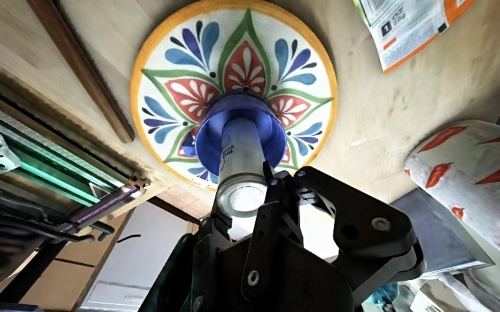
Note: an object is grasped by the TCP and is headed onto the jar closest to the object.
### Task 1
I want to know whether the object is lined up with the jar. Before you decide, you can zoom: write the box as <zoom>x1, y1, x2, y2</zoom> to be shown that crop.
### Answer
<zoom>180, 130, 300, 250</zoom>
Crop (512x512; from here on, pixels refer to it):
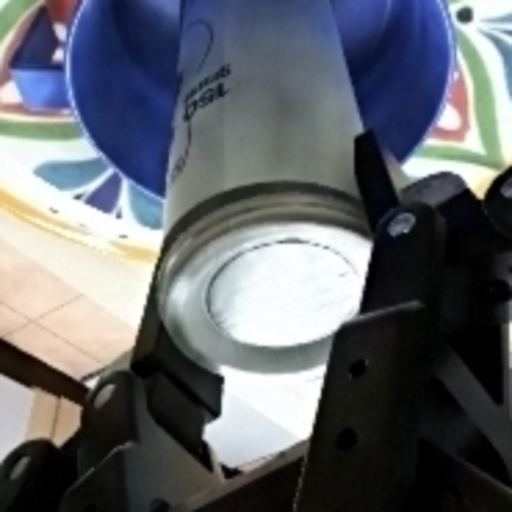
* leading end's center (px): (283, 287)
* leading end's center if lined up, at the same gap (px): (280, 288)

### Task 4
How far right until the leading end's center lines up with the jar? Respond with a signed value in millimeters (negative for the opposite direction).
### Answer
-0.7
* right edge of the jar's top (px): (395, 256)
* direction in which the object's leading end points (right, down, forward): [-0.11, -0.55, 0.83]

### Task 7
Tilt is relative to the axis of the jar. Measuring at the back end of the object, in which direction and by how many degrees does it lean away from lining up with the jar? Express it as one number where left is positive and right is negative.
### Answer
-2°
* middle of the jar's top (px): (278, 266)
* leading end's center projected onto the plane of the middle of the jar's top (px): (281, 264)
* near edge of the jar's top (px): (271, 181)
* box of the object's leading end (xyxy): [157, 192, 404, 364]

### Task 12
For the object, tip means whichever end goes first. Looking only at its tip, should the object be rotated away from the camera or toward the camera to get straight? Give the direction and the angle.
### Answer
Toward the camera, 5°

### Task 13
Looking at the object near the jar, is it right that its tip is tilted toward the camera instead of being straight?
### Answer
No
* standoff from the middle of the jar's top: 5.6 mm
